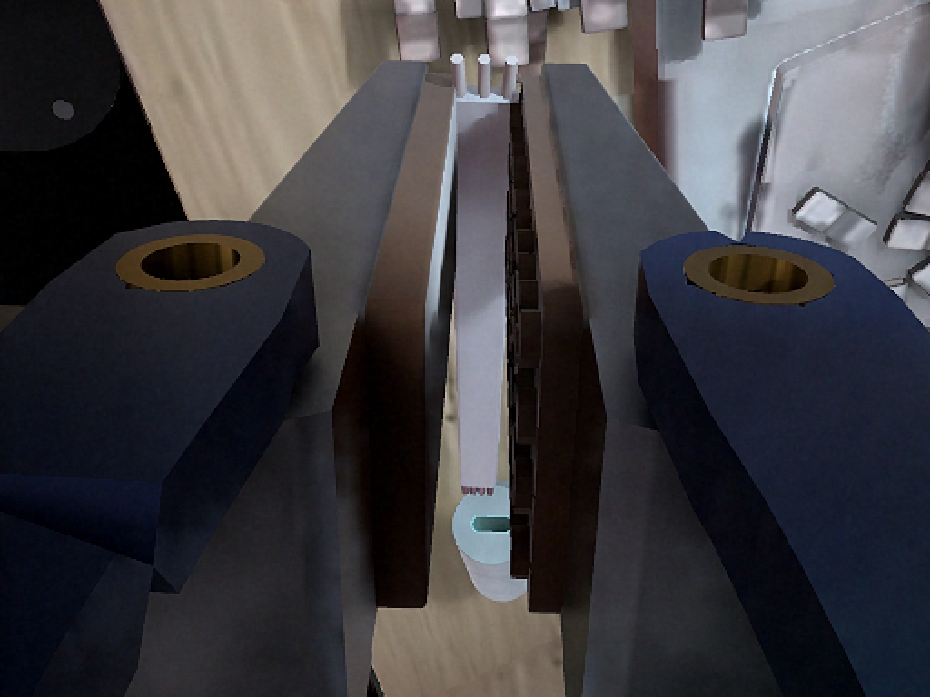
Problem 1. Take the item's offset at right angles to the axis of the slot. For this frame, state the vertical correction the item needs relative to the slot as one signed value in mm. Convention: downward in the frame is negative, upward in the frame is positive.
-2.3 mm

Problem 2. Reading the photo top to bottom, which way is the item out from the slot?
Toward the top

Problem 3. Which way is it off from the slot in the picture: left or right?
Left

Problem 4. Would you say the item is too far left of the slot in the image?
Yes

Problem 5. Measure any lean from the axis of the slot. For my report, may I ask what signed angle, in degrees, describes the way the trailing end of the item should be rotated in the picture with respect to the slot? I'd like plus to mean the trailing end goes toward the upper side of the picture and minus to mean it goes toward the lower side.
-6.2°

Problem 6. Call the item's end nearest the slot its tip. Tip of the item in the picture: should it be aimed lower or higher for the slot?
higher

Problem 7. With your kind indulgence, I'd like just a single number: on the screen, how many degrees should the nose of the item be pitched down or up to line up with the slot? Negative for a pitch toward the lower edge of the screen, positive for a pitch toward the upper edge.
+6.2°

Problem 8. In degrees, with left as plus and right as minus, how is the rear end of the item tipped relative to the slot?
-3.8°
